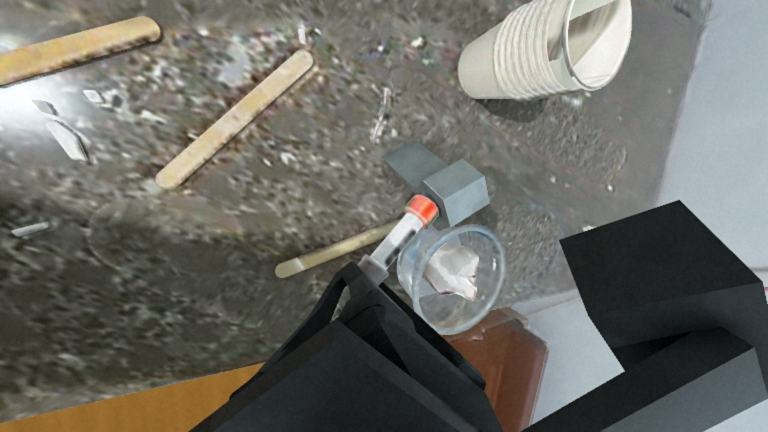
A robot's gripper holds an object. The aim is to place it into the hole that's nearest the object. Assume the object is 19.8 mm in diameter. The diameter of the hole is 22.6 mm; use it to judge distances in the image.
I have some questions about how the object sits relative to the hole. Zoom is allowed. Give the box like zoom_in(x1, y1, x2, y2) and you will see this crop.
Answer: zoom_in(320, 140, 490, 310)
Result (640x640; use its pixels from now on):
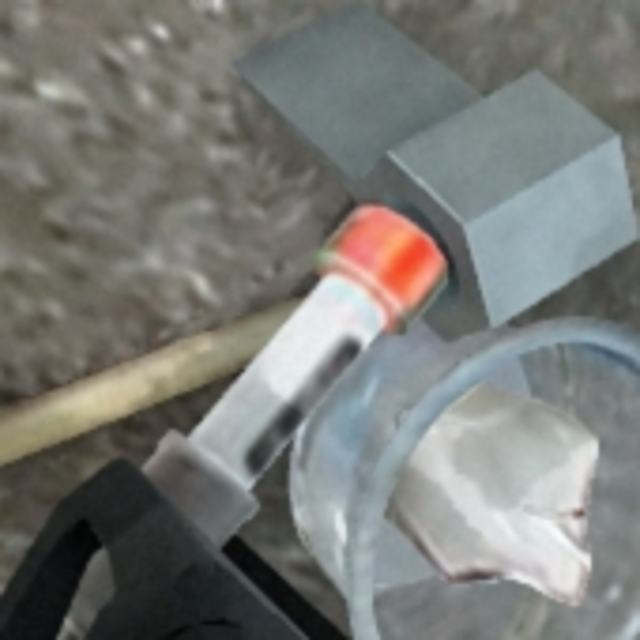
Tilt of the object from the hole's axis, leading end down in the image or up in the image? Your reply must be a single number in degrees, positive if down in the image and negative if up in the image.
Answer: -19
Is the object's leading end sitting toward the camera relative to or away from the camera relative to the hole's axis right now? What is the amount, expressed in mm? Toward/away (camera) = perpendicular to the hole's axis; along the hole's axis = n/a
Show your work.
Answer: Leading end at [405, 240], hole at [417, 252]
Gap along the axis ≈ 4.1 mm
Pushed straight in, it lands at [424, 229]
Its miss has a component of 17.8 px toward the camera
Scale that way ≈ 2.52 px/mm
Offset = 17.8 / 2.52 = 7.1 mm
Answer: 7.1 mm toward
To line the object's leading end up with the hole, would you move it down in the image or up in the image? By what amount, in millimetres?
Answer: 2.9 mm down
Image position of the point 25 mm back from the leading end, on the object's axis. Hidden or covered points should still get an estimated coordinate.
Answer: [313, 350]
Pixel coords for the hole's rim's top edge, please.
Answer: [384, 197]
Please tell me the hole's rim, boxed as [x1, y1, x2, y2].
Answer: [378, 195, 459, 309]
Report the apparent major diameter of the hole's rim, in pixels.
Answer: 128
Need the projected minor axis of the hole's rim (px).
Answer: 55
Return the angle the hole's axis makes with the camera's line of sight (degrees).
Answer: 65
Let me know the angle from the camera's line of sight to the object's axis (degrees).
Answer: 69
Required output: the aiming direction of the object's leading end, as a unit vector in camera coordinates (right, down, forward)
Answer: [0.64, -0.73, 0.23]
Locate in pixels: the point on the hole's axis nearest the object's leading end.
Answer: [398, 263]
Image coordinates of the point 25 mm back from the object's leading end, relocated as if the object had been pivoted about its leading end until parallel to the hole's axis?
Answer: [284, 310]
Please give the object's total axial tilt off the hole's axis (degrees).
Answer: 19
